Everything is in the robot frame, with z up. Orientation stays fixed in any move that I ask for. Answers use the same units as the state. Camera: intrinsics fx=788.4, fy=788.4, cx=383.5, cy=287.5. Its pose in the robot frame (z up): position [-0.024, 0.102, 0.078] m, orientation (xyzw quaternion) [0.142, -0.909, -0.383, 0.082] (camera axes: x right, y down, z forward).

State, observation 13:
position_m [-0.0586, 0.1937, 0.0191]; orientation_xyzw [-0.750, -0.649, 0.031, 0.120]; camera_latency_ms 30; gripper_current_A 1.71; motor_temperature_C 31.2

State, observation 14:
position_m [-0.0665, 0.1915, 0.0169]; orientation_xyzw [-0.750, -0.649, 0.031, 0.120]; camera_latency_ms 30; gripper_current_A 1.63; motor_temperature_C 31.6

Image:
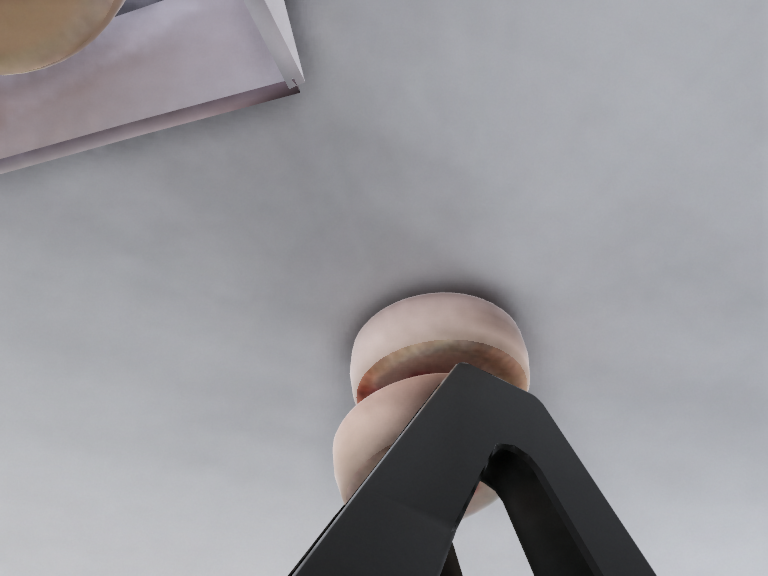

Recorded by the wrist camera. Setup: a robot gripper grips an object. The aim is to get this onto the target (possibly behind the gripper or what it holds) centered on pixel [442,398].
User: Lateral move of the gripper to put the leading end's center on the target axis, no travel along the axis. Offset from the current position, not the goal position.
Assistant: [-0.0024, -0.0037, 0.0000]
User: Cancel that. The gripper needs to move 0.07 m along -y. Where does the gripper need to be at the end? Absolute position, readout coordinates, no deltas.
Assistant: [-0.0665, 0.1215, 0.0169]
